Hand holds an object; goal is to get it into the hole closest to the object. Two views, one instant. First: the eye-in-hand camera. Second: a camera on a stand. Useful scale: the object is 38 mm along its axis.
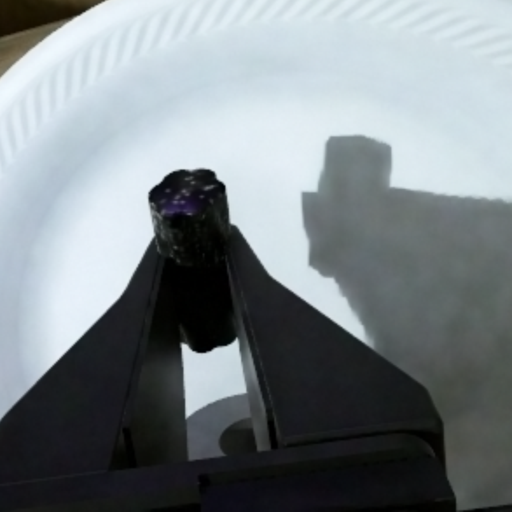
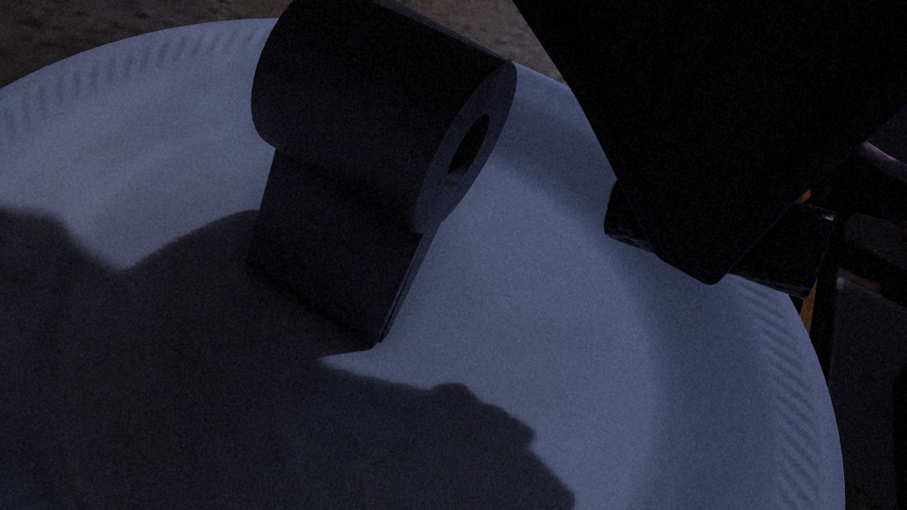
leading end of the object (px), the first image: [209, 327]
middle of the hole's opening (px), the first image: [253, 437]
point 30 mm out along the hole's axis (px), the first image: [237, 323]
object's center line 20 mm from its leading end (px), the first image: [197, 259]
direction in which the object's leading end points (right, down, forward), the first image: [0.12, 0.79, 0.60]
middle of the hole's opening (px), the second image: [467, 151]
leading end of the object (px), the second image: [616, 199]
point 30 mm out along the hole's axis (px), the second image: [594, 223]
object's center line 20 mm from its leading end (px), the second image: [718, 228]
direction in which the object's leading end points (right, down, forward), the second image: [-0.85, -0.30, 0.43]
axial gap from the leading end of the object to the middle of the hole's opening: 31.3 mm
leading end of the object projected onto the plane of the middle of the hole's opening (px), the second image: [485, 126]
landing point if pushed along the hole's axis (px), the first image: [227, 447]
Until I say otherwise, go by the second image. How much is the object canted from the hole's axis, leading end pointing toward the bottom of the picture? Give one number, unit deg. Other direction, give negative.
13
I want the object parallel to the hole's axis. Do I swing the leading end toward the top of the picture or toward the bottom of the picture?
up
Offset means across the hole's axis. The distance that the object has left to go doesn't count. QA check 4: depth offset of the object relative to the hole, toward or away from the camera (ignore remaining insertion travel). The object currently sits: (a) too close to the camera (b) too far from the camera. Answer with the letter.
b
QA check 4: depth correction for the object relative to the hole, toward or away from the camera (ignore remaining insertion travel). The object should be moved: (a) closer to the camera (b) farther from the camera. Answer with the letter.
a
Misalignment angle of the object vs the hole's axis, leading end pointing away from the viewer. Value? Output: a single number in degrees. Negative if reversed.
13
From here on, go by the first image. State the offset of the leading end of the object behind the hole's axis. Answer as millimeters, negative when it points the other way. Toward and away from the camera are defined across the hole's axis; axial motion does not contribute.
-2.5
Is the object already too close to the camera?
Yes
